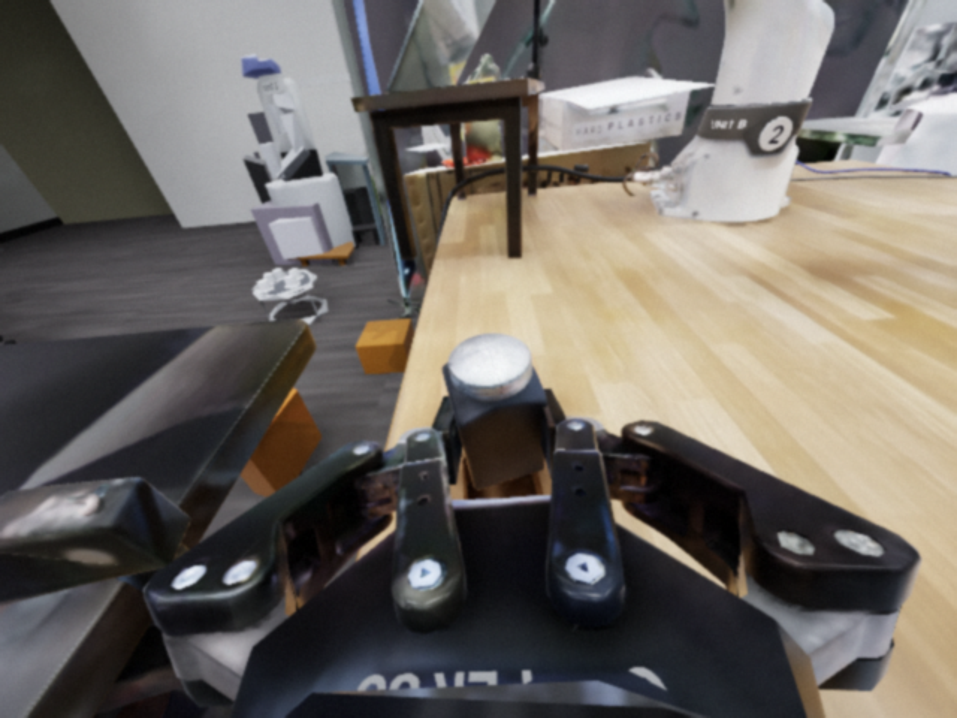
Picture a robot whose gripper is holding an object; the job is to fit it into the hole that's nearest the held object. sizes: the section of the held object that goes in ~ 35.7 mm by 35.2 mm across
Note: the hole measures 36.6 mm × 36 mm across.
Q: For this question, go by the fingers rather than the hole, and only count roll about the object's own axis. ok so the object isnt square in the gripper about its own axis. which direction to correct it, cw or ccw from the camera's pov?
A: cw
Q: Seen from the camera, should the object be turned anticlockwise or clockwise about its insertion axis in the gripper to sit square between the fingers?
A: Clockwise
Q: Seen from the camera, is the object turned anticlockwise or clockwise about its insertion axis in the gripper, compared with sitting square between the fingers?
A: Anticlockwise
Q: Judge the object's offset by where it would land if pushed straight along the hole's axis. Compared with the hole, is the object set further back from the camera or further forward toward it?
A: Further back
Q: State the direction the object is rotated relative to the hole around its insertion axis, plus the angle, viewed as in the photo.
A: counterclockwise, 11°
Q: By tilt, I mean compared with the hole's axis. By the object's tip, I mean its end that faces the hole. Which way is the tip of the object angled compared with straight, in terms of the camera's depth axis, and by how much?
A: Away from the camera, 8°
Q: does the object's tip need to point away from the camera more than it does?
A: no
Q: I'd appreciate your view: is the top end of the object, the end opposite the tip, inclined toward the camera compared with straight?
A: Yes
